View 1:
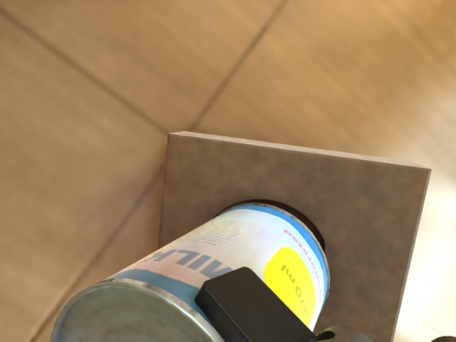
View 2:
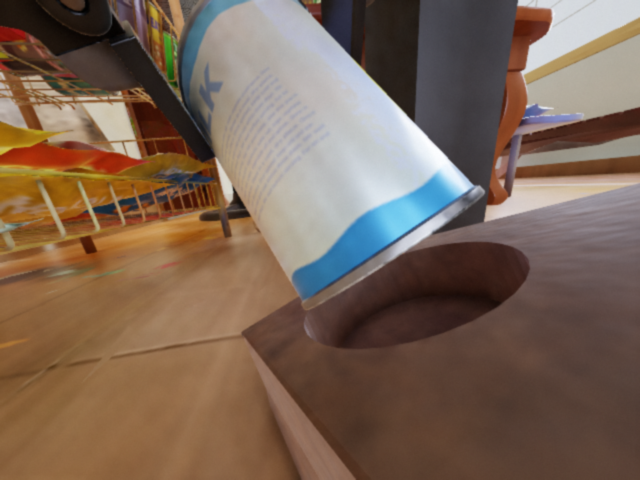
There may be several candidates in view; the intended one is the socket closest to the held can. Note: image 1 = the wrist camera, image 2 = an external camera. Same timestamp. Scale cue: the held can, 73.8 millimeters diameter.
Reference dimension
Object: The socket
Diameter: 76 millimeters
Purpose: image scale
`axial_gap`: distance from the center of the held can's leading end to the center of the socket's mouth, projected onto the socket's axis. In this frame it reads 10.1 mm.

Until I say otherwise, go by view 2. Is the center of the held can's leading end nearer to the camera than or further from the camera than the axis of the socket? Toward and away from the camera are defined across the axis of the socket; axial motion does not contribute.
further

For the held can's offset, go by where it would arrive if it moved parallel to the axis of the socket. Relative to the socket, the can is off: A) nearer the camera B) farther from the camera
B

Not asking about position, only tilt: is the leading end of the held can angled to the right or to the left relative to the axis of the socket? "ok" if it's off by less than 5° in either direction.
right

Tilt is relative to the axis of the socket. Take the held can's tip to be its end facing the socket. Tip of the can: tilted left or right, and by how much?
Right by 12°

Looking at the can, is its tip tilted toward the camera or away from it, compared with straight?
toward

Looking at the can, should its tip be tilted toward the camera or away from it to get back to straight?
away
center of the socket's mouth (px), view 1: (260, 264)
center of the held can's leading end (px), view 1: (259, 269)
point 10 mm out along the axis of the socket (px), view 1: (259, 271)
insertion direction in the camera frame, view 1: [0.17, -0.15, 0.97]
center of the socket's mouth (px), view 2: (391, 281)
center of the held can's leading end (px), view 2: (383, 256)
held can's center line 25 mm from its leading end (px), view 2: (347, 208)
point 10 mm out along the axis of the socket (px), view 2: (381, 258)
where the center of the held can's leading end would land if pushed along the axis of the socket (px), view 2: (393, 279)
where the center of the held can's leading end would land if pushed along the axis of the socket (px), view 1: (261, 261)
